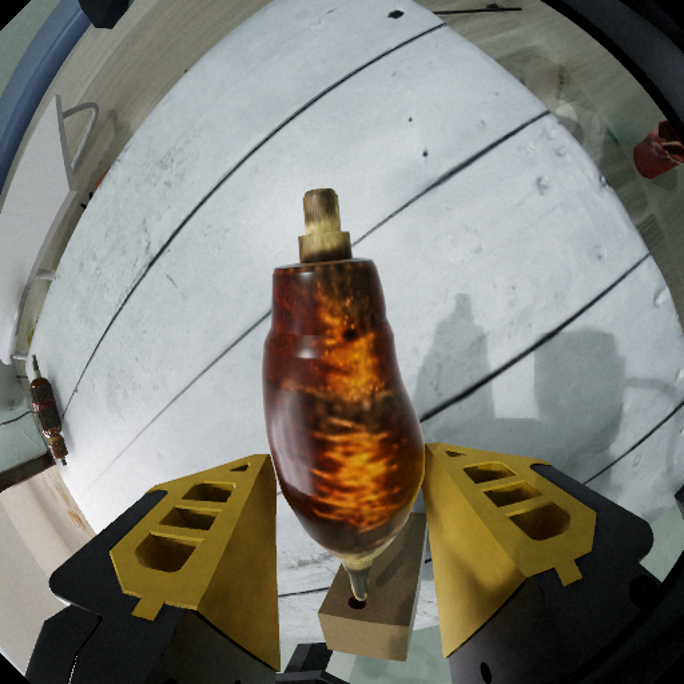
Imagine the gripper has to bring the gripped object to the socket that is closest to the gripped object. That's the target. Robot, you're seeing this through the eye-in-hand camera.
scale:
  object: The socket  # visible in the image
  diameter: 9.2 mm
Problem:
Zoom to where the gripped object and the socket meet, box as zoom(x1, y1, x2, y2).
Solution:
zoom(270, 510, 410, 650)
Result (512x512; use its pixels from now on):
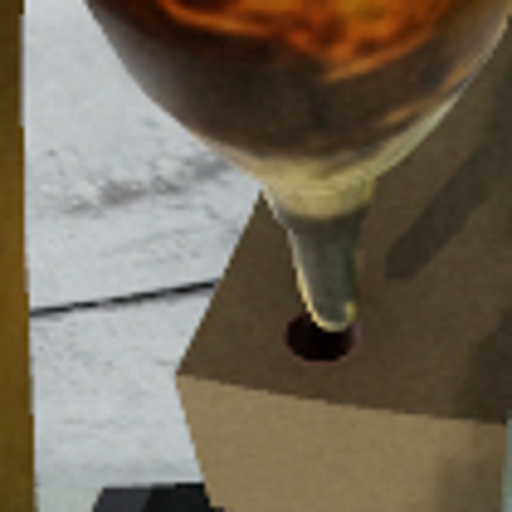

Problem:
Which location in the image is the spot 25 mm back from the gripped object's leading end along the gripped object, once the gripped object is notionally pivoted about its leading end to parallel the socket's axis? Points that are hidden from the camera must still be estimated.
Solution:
[321, 187]

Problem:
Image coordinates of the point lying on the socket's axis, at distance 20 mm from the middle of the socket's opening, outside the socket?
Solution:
[310, 241]

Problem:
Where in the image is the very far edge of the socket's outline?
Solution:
[319, 308]

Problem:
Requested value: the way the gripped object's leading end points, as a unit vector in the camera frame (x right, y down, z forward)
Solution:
[0.10, 0.95, 0.30]

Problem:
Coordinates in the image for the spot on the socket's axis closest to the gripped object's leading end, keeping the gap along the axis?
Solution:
[319, 315]

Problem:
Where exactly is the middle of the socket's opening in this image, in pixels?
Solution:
[322, 334]

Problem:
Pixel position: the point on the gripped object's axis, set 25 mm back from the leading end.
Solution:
[321, 216]

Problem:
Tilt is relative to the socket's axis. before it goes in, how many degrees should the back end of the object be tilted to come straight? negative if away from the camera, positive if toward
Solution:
-10°

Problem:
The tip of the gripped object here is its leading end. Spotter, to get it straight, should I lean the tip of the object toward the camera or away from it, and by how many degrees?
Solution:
Toward the camera, 10°

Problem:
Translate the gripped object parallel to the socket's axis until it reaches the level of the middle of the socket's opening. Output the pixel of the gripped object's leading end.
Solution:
[337, 333]

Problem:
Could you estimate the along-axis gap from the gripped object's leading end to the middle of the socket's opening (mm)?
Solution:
4.6

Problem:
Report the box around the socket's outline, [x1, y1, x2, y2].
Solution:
[285, 308, 359, 362]

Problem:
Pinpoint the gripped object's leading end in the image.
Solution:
[335, 313]

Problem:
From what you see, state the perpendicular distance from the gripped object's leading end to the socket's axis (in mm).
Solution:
1.9
